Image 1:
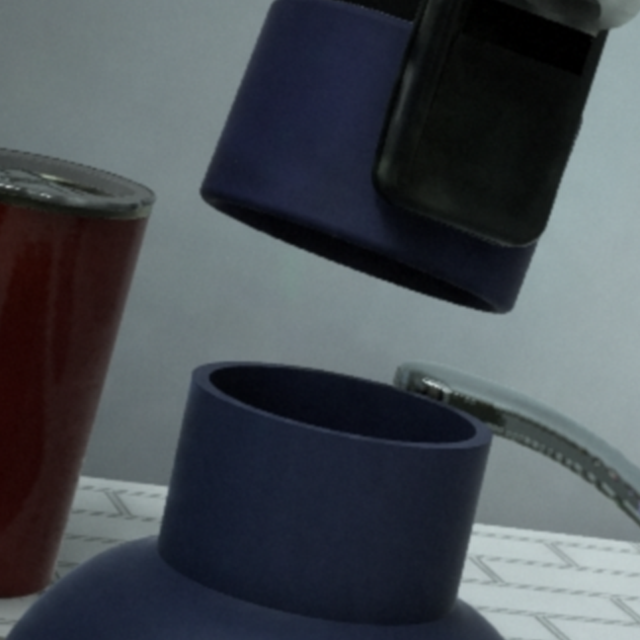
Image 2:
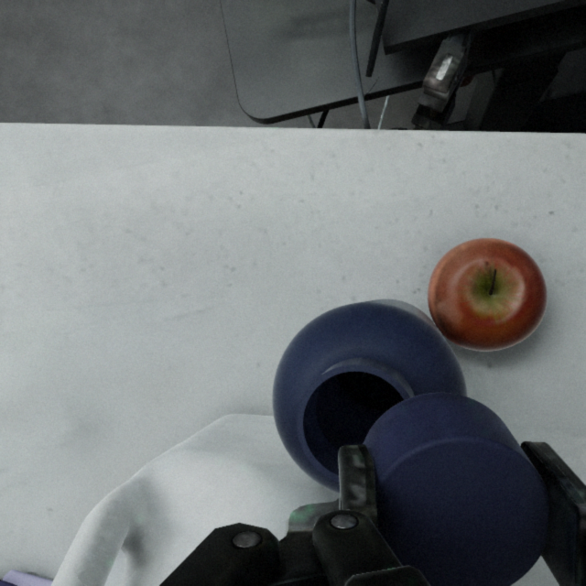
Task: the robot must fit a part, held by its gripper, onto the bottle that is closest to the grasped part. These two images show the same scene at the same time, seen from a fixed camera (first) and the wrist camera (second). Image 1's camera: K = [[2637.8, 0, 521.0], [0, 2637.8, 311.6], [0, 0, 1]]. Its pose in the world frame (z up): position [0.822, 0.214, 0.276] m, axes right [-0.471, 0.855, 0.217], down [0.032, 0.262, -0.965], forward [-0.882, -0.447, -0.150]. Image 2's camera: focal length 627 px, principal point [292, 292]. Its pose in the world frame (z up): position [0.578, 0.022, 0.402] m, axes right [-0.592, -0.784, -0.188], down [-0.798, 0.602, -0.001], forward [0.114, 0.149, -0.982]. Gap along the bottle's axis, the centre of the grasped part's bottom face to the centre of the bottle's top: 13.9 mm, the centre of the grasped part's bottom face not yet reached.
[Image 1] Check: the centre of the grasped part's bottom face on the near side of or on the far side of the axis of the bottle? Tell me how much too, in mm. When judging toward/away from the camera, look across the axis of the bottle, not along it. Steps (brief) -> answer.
Image 1: leading end at [354, 257], bottle at [343, 403]
Image 2: leading end at [436, 464], bottle at [356, 425]
Let g be the gap along the axis, d the offset away from image 1's camera, and s the offset to the right in image 1
s ≈ -2.5 mm
In image 1 it looks 18.3 mm out along the axis: 0.98 g + 0.2 d = 18.3
In image 2 it looks 23.8 mm across the axis (right is positive): 1.0 d + 0.01 s = 23.8
Solving: g = 13.8 mm, d = 23.8 mm
=> Far side, 23.8 mm
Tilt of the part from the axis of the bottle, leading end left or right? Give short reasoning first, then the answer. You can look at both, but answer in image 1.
Leading end at [354, 257]
10 mm back along its center line: [381, 184]
If it were straight, that would be at [370, 180]
The difference has a component of 11.8 px right
At about 7.91 px/mm, that's 11.8 / 7.91 = 1.5 mm
Its rear end leans asin(1.5 / 10) = 9° that way, so its leading end points left
=> Left
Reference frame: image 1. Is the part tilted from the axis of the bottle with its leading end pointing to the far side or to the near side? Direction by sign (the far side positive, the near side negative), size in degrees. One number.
-13
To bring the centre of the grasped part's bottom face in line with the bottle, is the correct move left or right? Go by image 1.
Right
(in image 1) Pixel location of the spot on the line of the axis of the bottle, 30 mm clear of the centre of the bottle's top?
[396, 157]
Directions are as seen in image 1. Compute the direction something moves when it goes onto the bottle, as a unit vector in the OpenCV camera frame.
[-0.22, 0.96, 0.15]
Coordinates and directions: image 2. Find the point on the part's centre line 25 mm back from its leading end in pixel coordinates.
[456, 517]
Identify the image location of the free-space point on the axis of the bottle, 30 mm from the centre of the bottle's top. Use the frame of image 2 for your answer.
[345, 450]
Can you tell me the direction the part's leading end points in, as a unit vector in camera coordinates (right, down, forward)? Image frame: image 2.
[0.04, -0.22, 0.97]
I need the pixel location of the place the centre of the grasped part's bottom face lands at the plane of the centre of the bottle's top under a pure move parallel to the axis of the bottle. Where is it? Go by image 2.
[435, 451]
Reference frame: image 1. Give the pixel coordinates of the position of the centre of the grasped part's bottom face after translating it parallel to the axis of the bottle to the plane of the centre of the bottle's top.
[331, 363]
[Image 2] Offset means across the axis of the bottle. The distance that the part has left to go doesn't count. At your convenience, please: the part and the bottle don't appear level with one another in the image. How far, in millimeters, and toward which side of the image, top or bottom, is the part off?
Toward the bottom, 6.8 mm
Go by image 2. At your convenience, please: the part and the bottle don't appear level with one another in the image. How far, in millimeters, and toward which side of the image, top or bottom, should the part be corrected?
Toward the top, 6.8 mm
